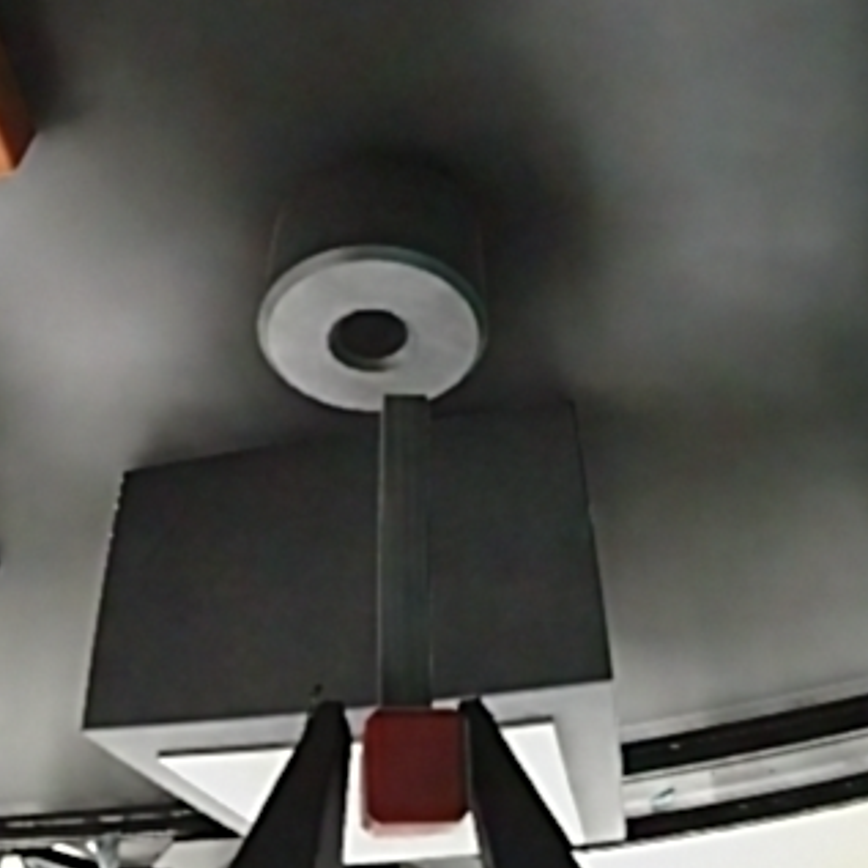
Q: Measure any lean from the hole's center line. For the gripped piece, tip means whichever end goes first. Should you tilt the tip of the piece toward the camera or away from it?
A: away

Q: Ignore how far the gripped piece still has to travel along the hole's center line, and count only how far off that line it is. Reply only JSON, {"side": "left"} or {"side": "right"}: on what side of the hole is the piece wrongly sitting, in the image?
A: {"side": "right"}

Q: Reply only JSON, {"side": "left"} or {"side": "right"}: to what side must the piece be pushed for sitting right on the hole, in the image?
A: {"side": "left"}

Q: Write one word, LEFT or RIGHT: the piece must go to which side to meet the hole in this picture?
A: LEFT
